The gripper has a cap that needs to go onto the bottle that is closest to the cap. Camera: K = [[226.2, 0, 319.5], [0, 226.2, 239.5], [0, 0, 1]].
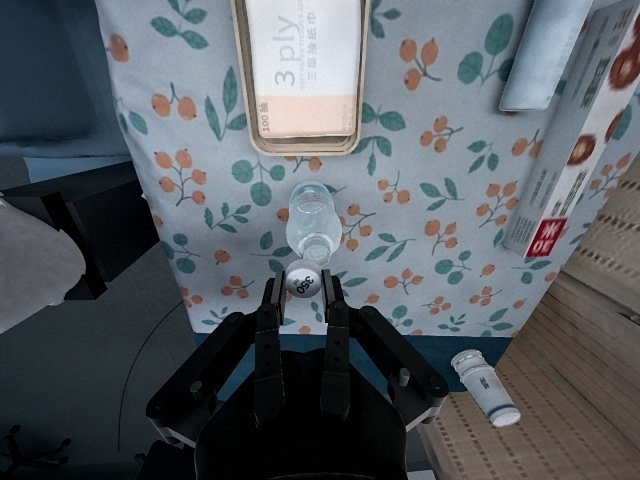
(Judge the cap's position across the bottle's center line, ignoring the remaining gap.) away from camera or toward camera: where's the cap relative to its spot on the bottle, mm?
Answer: away from camera, 11 mm
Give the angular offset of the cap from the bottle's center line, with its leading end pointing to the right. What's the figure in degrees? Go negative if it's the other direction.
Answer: 3
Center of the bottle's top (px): [316, 256]
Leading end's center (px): [304, 273]
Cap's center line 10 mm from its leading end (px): [303, 281]
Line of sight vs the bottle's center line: 32 deg
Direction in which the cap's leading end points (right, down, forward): [-0.01, -0.46, 0.89]
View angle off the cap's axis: 36 deg
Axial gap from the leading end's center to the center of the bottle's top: 7 mm
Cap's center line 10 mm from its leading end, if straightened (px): [304, 281]
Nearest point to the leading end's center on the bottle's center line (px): [317, 261]
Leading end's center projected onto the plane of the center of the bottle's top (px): [304, 268]
